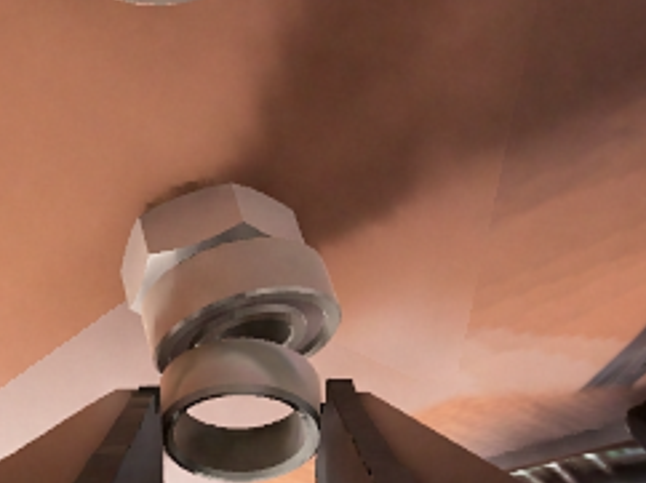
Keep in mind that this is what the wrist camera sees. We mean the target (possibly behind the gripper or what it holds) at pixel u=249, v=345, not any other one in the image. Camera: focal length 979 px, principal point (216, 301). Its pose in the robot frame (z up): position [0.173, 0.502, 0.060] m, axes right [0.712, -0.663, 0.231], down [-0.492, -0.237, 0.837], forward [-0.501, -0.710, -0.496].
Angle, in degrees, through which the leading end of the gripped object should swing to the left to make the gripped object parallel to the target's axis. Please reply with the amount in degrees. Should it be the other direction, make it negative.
11

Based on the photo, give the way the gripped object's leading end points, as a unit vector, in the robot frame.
[0.02, -0.31, -0.95]

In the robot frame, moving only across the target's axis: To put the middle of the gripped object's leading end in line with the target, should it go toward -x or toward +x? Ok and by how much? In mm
+x, 2.3 mm

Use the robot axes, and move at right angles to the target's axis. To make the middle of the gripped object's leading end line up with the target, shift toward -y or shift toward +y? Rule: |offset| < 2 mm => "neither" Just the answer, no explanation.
neither

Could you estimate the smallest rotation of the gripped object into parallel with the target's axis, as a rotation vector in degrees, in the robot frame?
[18, 1, 0]

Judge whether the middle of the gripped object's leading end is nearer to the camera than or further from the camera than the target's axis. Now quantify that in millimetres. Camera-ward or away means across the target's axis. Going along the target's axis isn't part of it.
further, 0.8 mm

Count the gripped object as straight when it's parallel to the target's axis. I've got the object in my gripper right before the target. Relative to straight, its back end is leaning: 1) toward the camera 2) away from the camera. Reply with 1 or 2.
1

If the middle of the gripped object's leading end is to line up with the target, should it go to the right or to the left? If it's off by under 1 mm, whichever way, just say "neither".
right

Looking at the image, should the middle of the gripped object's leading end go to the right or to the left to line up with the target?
right

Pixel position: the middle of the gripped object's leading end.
(239, 386)

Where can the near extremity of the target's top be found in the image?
(237, 298)

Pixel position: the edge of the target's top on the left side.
(154, 371)

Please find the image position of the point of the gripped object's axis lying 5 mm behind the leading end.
(240, 424)

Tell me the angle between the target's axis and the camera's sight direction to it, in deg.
63°

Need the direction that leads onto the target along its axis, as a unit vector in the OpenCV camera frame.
[-0.23, -0.84, 0.50]

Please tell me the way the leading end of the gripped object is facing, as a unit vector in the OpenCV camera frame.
[0.00, -0.73, 0.68]

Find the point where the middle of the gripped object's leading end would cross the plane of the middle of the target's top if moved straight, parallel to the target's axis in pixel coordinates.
(230, 353)
